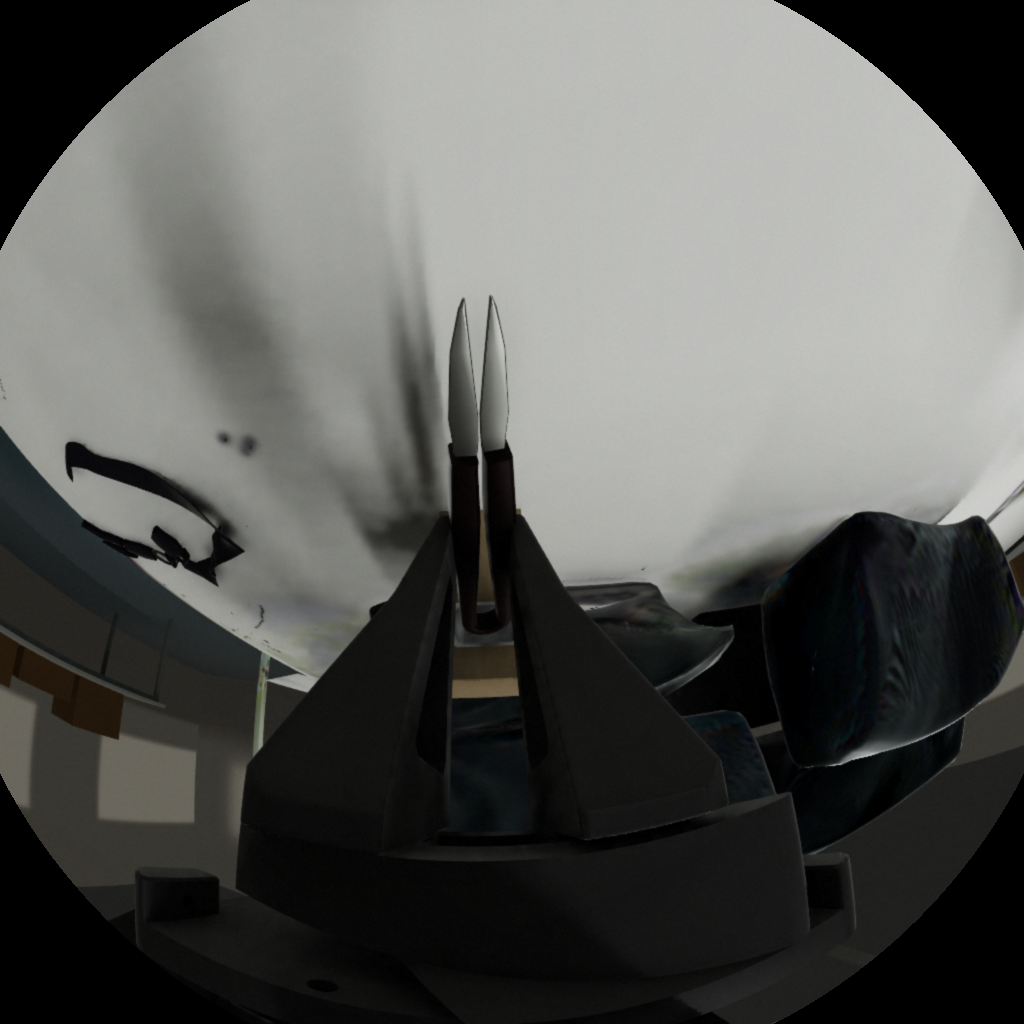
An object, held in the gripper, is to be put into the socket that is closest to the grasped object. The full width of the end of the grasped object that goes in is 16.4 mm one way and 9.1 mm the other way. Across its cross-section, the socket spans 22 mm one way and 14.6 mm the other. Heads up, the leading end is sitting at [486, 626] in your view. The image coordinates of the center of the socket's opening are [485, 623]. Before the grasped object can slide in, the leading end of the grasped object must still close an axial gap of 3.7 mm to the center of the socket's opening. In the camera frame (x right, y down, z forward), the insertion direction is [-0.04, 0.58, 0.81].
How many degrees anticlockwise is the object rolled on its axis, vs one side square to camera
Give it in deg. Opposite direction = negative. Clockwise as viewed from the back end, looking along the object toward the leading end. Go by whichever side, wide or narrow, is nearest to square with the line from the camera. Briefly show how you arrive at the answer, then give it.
Across its leading end, its midline runs from [473, 628] to [498, 624]
Square to the camera, that would run from [473, 626] to [498, 625]
So it's rolled about 8° anticlockwise
Answer: 8

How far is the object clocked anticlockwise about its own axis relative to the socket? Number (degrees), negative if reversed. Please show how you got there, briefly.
Across its leading end, its midline runs from [473, 628] to [498, 624]
Matched to the socket, that would run from [473, 626] to [498, 625]
So it's rolled about 9° anticlockwise
Answer: 9

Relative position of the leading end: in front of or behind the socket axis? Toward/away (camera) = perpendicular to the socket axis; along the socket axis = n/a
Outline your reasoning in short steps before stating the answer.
Leading end at [486, 626], socket at [485, 623]
Gap along the axis ≈ 3.7 mm
Pushed straight in, it lands at [486, 629]
Its miss has a component of 6.2 px toward the viewer
Scale that way ≈ 2.61 px/mm
Offset = 6.2 / 2.61 = 2.4 mm
Answer: In front

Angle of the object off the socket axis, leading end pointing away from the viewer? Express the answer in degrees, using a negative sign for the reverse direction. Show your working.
Leading end at [486, 626]
50 mm back along its center line: [481, 527]
If it were straight, that would be at [481, 557]
The difference has a component of 31.7 px away from the viewer
At about 3.5 px/mm, that's 31.7 / 3.5 = 9.1 mm
Its back end leans asin(9.1 / 50) = 10° that way, so its leading end points toward the viewer
Answer: -10

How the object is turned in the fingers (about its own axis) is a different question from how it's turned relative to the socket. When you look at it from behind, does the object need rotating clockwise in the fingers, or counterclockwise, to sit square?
clockwise
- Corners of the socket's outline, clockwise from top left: [455, 605], [514, 603], [517, 641], [455, 643]
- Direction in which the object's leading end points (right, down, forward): [-0.03, 0.72, 0.69]
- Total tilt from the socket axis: 10°
